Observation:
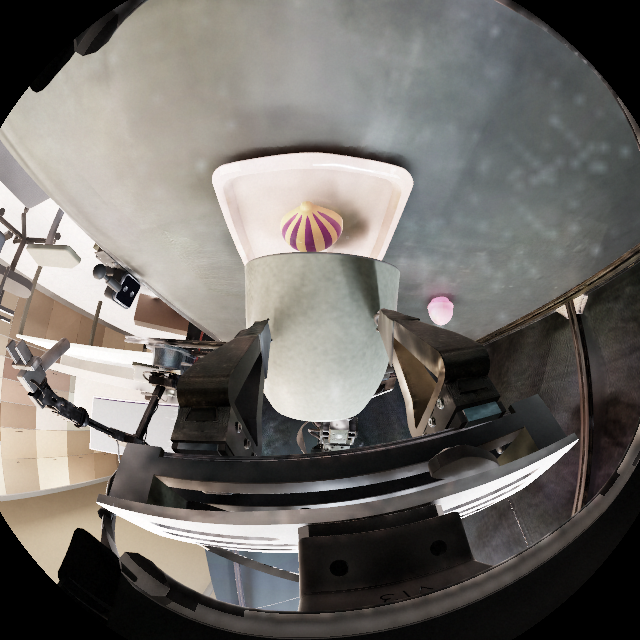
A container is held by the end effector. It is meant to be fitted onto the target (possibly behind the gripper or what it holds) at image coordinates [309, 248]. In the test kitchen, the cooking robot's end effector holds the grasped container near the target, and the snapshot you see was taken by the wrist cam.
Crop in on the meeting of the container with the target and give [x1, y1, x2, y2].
[210, 140, 450, 380]
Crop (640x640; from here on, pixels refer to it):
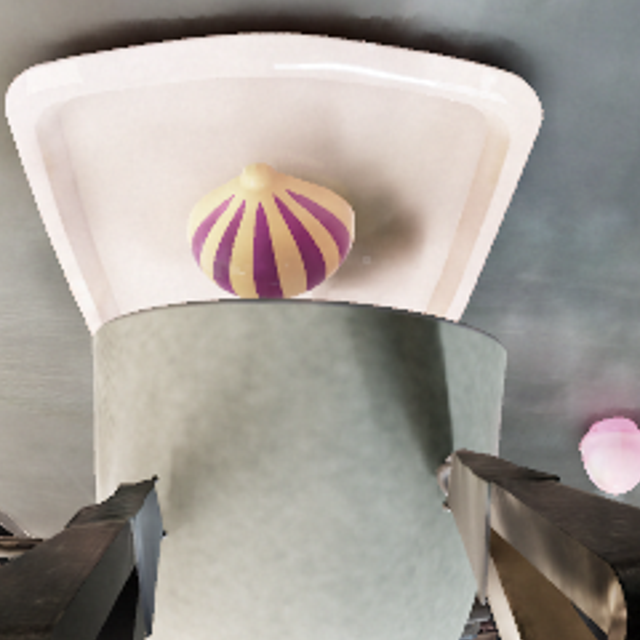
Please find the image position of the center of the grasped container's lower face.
(299, 348)
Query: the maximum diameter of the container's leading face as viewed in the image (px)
411 px
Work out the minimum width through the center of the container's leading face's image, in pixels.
82 px
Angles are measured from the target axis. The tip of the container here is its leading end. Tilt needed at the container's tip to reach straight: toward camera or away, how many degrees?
Away, 19°
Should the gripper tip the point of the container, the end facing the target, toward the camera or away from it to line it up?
Away from it
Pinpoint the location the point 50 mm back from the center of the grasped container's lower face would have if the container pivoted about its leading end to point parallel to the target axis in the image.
(296, 506)
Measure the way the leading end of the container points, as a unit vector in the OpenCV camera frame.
[0.03, -1.00, 0.00]
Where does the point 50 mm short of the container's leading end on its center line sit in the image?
(294, 512)
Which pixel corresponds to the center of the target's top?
(266, 289)
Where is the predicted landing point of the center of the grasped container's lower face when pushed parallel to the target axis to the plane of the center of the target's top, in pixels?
(300, 289)
